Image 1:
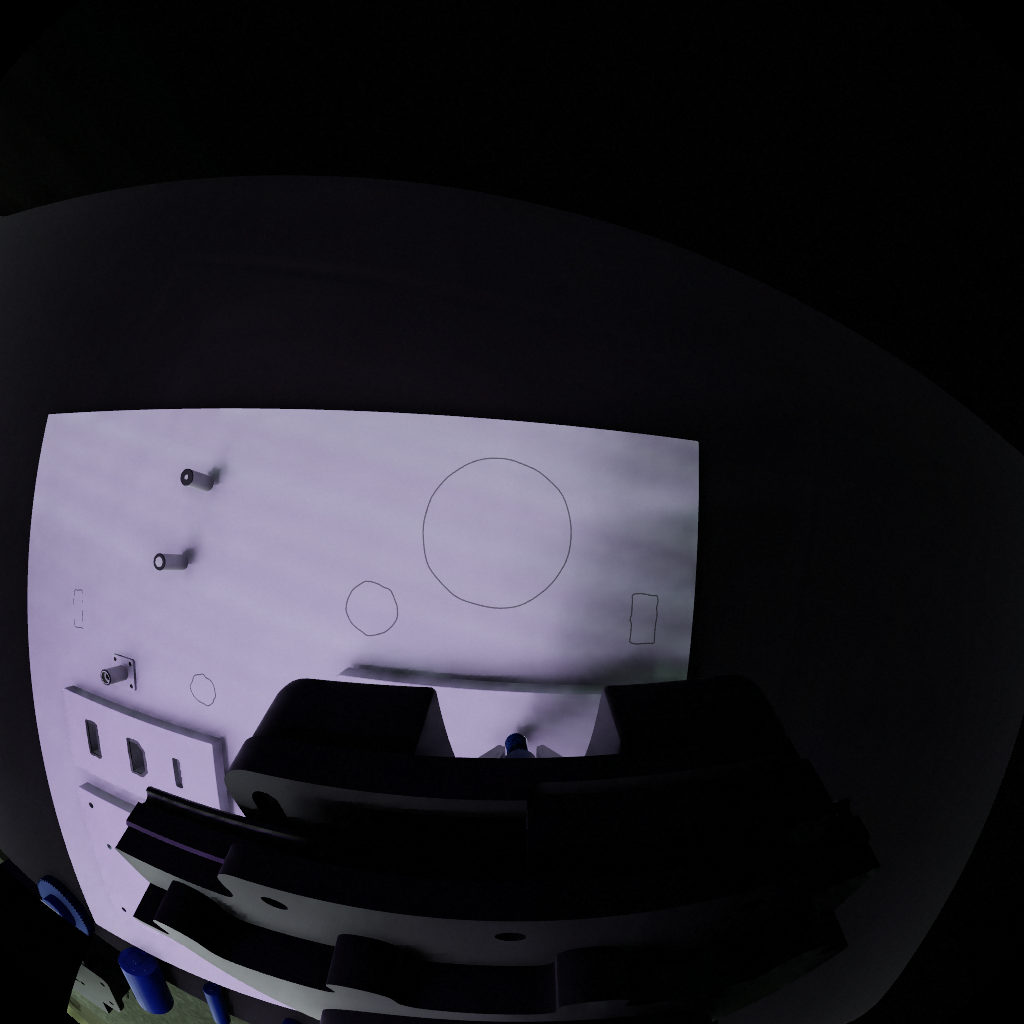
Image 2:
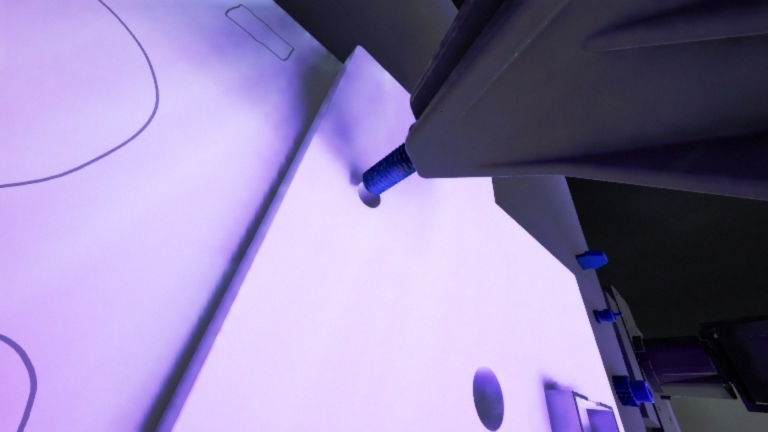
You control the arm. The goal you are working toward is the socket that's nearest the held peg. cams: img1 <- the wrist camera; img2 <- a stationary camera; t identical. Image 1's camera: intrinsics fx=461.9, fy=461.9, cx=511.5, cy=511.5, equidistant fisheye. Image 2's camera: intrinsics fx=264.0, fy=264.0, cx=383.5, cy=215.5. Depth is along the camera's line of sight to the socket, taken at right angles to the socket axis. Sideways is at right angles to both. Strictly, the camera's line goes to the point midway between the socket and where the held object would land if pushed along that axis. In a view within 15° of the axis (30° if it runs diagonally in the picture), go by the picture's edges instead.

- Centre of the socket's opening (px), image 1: (516, 743)
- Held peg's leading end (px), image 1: (515, 741)
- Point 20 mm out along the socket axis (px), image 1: (520, 764)
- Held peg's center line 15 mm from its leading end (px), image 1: (518, 757)
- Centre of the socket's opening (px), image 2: (369, 194)
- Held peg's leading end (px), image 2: (371, 183)
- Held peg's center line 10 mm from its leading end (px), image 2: (395, 166)
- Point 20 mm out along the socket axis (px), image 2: (416, 161)
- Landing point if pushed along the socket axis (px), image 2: (361, 191)
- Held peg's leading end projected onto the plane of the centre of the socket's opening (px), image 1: (514, 736)
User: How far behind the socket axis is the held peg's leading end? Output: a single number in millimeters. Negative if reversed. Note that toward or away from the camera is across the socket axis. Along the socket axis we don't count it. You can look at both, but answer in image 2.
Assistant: -2
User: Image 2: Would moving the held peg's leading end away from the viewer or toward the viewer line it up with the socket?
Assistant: Away
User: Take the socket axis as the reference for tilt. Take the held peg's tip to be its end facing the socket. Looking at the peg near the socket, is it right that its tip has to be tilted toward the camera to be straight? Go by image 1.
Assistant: No
